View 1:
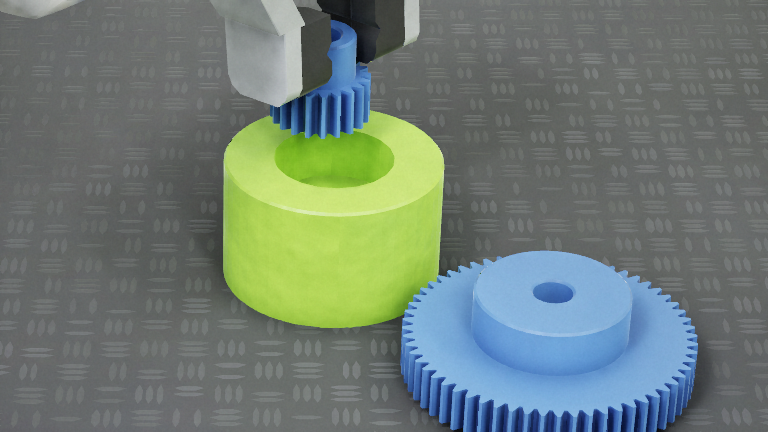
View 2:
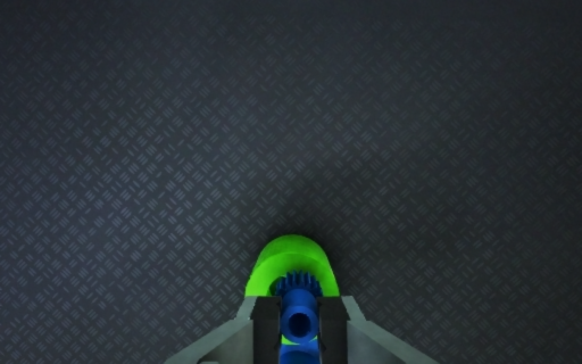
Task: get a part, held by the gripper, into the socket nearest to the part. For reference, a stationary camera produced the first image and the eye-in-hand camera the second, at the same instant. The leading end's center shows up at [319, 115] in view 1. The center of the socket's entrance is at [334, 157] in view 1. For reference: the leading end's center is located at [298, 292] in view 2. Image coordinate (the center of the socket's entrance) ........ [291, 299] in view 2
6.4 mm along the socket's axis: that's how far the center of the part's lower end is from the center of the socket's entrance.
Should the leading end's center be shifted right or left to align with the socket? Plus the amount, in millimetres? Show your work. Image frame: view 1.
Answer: Leading end at [319, 115], socket at [334, 157]
Gap along the axis ≈ 6.4 mm
Pushed straight in, it lands at [319, 140]
Its miss has a component of 15.6 px left
Scale that way ≈ 4.49 px/mm
Offset = 15.6 / 4.49 = 3.5 mm
Answer: right, 3.5 mm
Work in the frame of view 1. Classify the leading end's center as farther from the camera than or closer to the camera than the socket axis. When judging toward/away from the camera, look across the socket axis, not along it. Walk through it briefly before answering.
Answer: View 1: leading end at [319, 115], socket at [334, 157]
View 2: leading end at [298, 292], socket at [291, 299]
Let g be the gap along the axis, d the offset away from view 1's camera, and s the offset to the right in view 1
s ≈ -3.5 mm
In view 1 it looks 9.4 mm out along the axis: 0.87 g + 0.49 d = 9.4
In view 2 it looks -3.1 mm out along the axis: 0.55 g - 0.59 d + 0.59 s = -3.1
Solving: g = 6.4 mm, d = 7.8 mm
Answer: farther
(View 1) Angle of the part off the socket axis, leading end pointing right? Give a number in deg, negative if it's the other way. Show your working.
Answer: Leading end at [319, 115]
10 mm back along its center line: [320, 75]
If it were straight, that would be at [320, 75]
The difference has a component of 0.2 px left
At about 4.53 px/mm, that's 0.2 / 4.53 = 0.0 mm
Its rear end leans asin(0.0 / 10) = 0° that way
Answer: 0
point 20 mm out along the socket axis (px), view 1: [336, 77]
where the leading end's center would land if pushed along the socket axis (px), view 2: [298, 284]
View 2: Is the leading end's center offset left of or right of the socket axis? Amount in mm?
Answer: right, 3.3 mm
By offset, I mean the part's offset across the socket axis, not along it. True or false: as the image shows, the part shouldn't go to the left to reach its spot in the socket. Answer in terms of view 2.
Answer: False
